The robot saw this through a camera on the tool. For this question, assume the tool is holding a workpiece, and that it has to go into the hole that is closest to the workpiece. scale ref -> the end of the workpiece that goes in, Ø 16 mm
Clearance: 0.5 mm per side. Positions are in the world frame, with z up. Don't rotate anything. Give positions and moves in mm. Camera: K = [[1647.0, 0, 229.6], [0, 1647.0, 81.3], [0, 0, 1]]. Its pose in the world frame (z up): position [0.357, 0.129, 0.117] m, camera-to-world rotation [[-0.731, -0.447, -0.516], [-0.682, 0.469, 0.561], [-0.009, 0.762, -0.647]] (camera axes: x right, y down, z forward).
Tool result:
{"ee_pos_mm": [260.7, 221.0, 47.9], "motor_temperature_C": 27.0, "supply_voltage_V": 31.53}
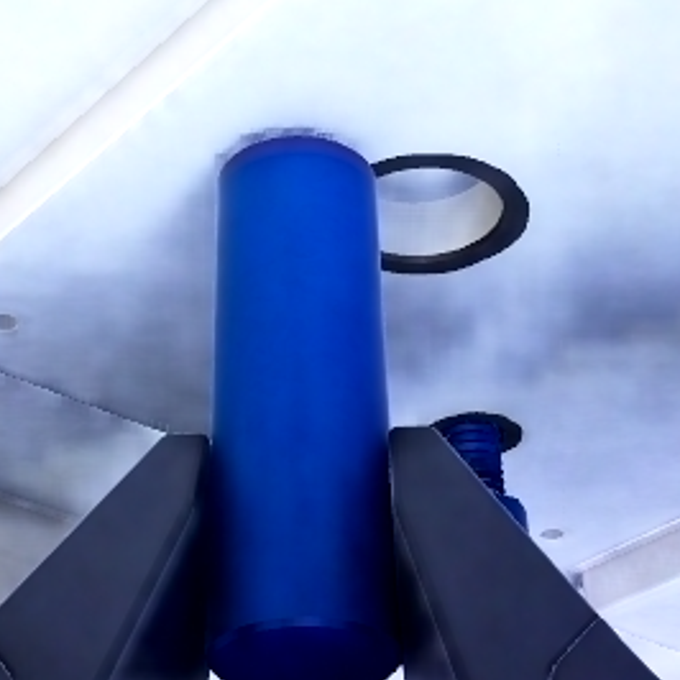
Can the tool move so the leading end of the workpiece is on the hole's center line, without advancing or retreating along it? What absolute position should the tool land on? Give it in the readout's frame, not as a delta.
[244.5, 218.4, 47.9]
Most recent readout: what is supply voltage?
31.53 V
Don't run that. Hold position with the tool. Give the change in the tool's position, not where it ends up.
[0.0, 0.0, 0.0]
